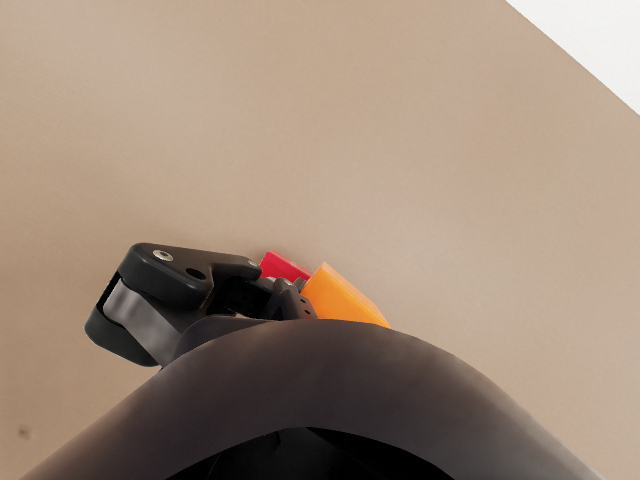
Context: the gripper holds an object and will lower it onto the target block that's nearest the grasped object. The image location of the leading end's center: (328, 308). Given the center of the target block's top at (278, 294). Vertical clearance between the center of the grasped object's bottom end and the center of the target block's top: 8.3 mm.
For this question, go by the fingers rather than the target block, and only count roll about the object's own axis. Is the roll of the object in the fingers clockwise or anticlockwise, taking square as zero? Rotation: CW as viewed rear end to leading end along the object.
clockwise
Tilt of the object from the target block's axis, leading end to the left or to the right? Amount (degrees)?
right, 9°
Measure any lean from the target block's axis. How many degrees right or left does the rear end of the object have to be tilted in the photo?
9° right.
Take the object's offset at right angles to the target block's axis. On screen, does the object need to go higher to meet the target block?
Yes
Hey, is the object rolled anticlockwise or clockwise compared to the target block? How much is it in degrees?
clockwise, 8°
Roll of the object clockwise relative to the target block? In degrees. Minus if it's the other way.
8
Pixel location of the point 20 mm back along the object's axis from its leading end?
(327, 316)
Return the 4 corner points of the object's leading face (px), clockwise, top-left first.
(324, 261), (375, 304), (332, 356), (281, 311)
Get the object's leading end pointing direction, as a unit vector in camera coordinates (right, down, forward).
[0.05, 0.01, 1.00]
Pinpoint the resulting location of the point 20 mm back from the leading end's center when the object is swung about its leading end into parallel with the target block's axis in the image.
(332, 316)
